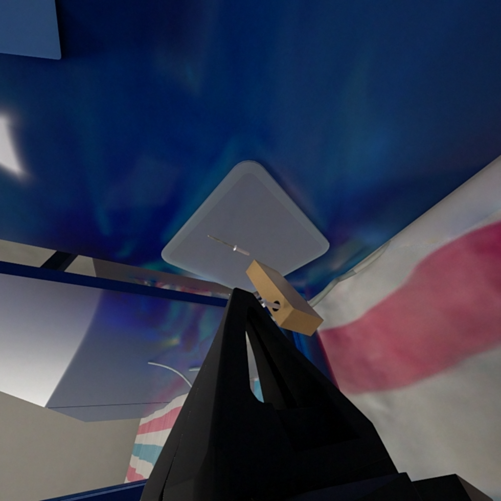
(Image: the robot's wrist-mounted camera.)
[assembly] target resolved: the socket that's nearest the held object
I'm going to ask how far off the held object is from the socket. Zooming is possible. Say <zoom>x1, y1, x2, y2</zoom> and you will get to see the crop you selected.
<zoom>220, 260, 320, 360</zoom>
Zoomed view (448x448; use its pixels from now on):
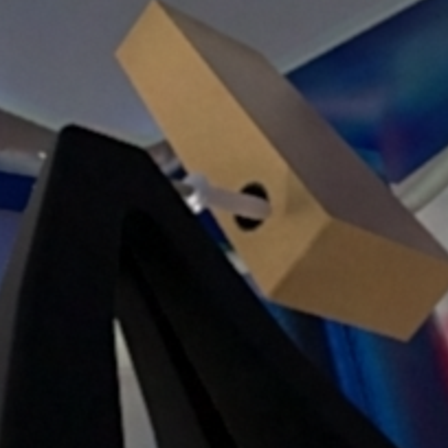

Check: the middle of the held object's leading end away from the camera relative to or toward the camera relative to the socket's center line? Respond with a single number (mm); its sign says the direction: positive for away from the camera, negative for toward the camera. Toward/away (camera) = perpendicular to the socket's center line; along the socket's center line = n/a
-7.4

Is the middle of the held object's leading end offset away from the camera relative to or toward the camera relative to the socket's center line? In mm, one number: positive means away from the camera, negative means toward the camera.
-7.4

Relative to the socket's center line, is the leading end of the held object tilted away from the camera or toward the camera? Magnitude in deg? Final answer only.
away, 4 degrees

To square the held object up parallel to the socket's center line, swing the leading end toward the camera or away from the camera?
toward

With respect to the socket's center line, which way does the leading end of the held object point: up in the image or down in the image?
up

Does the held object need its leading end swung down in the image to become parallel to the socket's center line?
yes
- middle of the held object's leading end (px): (267, 211)
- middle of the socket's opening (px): (250, 206)
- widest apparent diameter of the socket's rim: 42 px
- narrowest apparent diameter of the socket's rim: 29 px
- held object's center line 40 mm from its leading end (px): (79, 163)
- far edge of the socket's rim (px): (237, 201)
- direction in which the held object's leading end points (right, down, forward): [0.74, 0.35, 0.57]
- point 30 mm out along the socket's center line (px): (119, 157)

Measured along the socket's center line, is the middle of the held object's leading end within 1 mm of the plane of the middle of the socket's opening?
no
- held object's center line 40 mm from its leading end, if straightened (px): (75, 138)
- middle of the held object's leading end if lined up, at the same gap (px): (238, 201)
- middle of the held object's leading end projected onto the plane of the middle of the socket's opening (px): (280, 215)
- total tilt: 6 degrees
